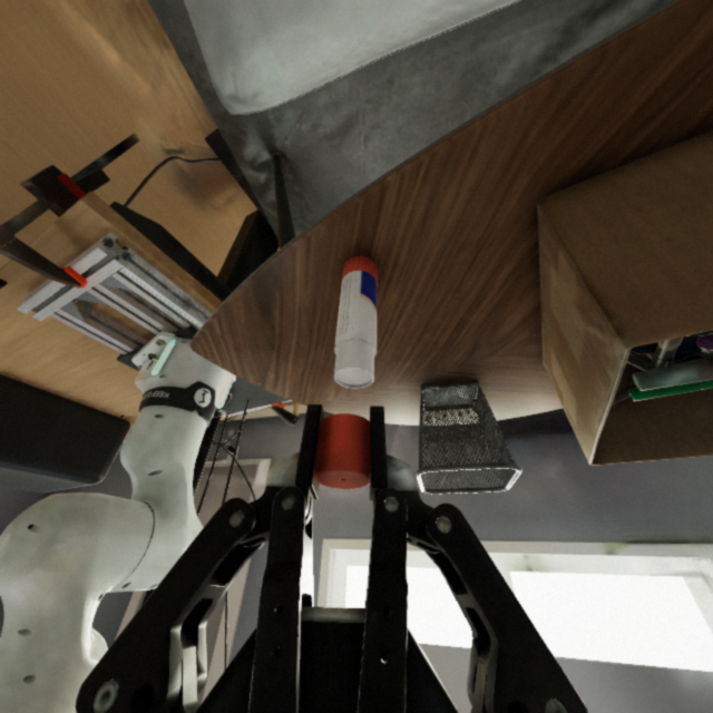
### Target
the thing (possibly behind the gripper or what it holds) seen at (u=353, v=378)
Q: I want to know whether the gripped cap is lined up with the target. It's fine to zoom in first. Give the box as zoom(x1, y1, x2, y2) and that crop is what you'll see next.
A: zoom(210, 300, 420, 510)
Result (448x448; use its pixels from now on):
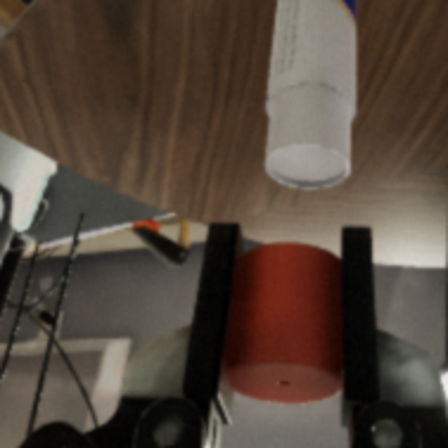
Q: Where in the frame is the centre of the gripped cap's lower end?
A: [292, 271]
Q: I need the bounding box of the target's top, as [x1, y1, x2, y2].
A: [264, 144, 350, 188]
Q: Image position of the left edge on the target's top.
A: [264, 165]
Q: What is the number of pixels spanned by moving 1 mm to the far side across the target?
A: 1.9
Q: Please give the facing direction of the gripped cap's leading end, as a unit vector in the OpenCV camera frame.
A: [0.04, -0.73, 0.68]
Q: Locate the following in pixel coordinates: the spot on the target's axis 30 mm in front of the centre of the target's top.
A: [301, 275]
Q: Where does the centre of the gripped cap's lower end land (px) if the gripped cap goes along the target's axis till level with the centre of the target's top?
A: [298, 163]
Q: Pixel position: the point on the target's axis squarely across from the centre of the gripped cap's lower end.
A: [301, 274]
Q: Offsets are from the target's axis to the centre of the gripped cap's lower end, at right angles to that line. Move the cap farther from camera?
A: Yes
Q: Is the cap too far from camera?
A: No
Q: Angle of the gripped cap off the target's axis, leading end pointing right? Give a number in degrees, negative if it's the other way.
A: 0
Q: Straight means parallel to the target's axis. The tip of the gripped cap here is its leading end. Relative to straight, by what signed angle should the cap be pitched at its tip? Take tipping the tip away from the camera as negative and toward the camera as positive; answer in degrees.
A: +7°
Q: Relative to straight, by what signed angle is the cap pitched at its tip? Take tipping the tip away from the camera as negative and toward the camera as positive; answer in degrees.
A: -7°
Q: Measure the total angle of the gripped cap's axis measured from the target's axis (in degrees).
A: 7 degrees
